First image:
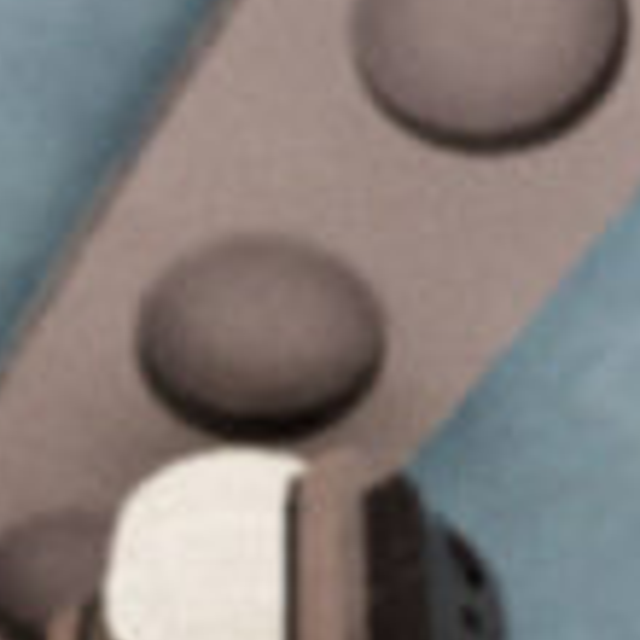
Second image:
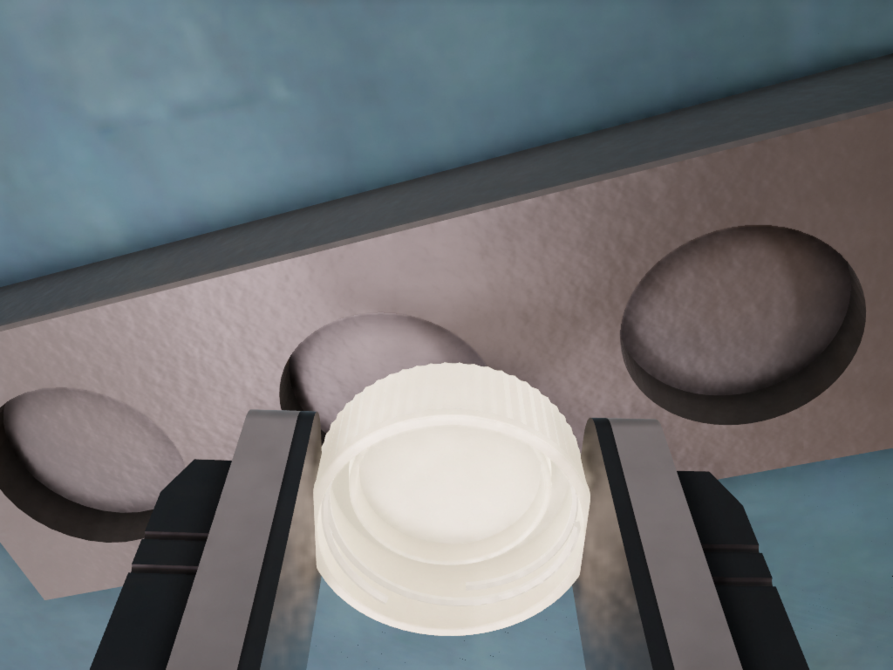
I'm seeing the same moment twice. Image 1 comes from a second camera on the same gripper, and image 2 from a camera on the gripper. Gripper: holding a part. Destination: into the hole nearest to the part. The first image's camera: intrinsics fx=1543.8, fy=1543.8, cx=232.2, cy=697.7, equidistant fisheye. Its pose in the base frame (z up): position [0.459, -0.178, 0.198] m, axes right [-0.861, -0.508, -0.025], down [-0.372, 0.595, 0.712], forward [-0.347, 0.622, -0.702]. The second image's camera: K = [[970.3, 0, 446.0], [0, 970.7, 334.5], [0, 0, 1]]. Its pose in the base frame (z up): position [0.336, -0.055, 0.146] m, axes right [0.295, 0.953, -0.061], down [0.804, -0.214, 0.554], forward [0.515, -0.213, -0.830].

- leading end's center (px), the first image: (244, 542)
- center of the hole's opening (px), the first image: (259, 343)
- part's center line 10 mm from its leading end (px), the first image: (242, 607)
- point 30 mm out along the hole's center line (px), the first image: (256, 498)
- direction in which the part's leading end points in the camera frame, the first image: [0.03, -0.77, 0.64]
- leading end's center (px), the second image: (450, 468)
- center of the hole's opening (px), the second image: (388, 405)
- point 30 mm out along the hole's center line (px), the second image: (358, 572)
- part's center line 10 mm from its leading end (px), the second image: (450, 528)
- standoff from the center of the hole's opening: 22 mm
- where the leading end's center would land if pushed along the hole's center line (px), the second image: (459, 356)
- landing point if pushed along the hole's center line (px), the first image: (247, 430)
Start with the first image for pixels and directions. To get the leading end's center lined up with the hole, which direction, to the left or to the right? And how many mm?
1 mm right
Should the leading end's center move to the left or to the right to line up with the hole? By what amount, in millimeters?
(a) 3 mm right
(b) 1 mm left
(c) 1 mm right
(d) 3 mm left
c
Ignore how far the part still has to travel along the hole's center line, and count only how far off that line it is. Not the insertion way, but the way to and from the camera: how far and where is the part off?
13 mm too far from the camera
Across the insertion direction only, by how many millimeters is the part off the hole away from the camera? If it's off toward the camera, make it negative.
+13 mm
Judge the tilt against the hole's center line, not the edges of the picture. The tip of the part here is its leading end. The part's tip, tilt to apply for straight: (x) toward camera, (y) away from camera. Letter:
y
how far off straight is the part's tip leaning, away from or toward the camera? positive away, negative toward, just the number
-5°
